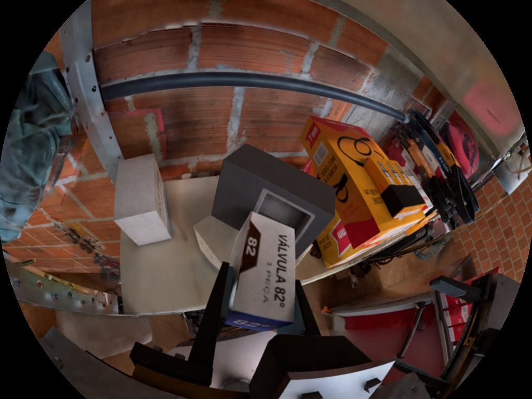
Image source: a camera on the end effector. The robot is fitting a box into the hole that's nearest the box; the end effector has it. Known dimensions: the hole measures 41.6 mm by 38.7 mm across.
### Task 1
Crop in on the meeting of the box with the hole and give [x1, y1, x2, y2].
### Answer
[150, 190, 340, 380]
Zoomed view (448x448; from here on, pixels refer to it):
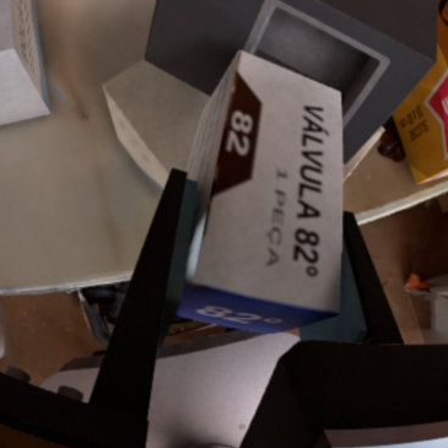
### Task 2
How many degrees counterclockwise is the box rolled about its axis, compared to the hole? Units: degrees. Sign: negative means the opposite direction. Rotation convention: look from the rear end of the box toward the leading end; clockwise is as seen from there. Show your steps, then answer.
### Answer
Across its leading end, its midline runs from (218, 81) to (318, 120)
Matched to the hole, that would run from (216, 86) to (321, 117)
So it's rolled about 7° clockwise
=> -7
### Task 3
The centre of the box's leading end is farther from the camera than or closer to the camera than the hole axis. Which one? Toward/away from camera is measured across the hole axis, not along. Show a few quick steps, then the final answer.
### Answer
Leading end at (270, 102), hole at (306, 72)
Gap along the axis ≈ 16.0 mm
Pushed straight in, it lands at (284, 72)
Its miss has a component of 8.9 px farther from the camera
Scale that way ≈ 2.07 px/mm
Offset = 8.9 / 2.07 = 4.3 mm
=> farther
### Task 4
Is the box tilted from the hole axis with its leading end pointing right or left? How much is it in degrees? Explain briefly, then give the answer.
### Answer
Leading end at (270, 102)
50 mm back along its center line: (253, 244)
If it were straight, that would be at (207, 229)
The difference has a component of 47.9 px right
At about 3.87 px/mm, that's 47.9 / 3.87 = 12.4 mm
Its rear end leans asin(12.4 / 50) = 14° that way, so its leading end points left
=> 14 degrees left
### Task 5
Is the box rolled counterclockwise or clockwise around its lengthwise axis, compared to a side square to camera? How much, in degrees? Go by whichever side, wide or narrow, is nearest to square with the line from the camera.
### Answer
22 degrees clockwise
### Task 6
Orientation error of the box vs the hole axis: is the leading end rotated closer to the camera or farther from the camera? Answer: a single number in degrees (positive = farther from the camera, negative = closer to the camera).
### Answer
0
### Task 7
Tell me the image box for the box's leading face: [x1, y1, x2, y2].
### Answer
[200, 47, 346, 145]
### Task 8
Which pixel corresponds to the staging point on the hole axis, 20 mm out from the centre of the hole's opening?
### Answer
(290, 111)
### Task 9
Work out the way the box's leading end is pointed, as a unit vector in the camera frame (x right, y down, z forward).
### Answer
[0.08, -0.63, 0.78]
